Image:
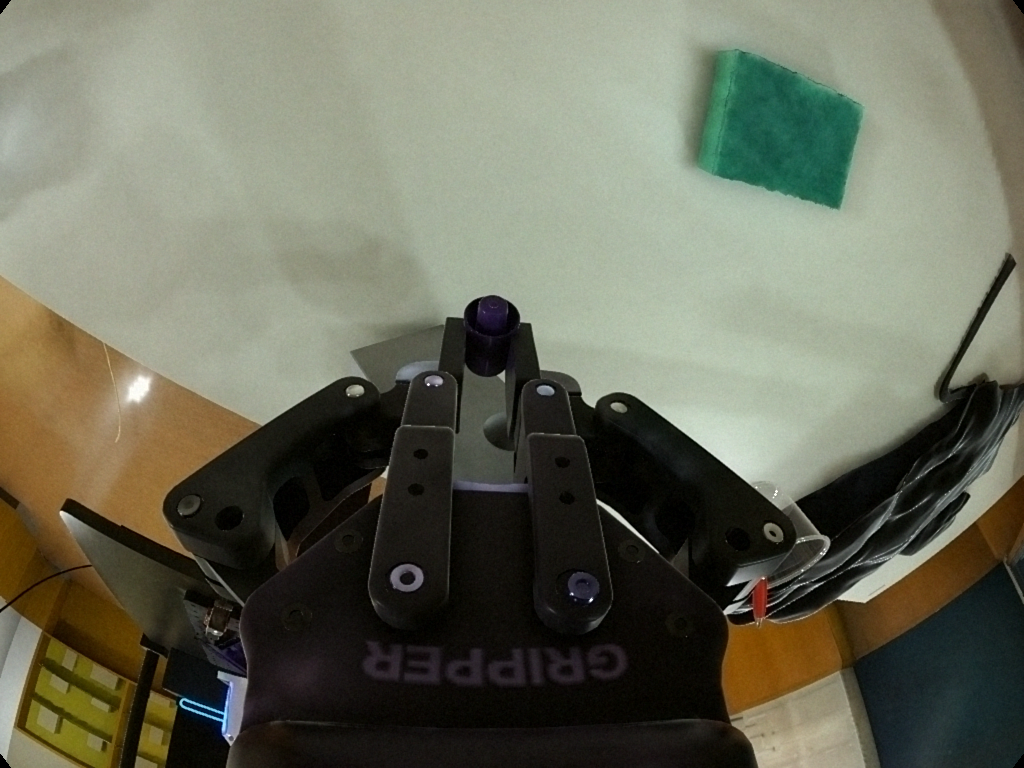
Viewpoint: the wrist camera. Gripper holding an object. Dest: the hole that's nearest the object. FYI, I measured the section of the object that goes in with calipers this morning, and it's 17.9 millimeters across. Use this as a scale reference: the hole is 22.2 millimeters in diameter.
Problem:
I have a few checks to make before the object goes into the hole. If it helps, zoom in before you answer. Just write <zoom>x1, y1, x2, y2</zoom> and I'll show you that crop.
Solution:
<zoom>360, 270, 590, 500</zoom>
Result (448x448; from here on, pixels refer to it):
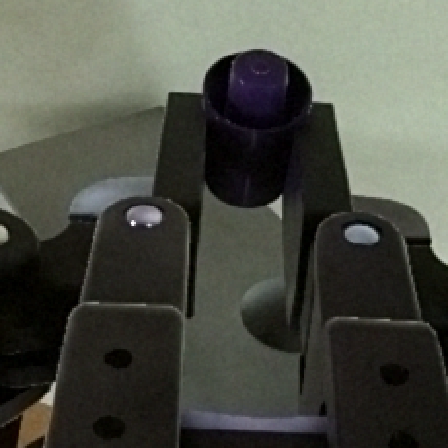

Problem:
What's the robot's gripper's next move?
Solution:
Swing the object's tail end 17° away from the camera, pivoting on its leading end. Shift the object 13.1 mm right and 3.6 mm towards the camera. Then push it straight in.

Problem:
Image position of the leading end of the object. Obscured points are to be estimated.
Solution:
[246, 174]

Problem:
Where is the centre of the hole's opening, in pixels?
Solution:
[293, 313]

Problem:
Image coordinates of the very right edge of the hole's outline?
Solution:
[345, 320]

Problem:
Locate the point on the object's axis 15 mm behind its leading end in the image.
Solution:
[252, 123]

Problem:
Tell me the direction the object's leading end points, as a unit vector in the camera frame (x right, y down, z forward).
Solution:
[-0.13, 0.55, 0.83]

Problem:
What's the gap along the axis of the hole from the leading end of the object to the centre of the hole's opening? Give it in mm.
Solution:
31.1 mm

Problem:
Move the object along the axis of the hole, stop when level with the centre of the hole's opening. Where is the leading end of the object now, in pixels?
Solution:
[232, 292]

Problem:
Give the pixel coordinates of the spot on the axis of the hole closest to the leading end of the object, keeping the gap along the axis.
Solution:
[314, 195]
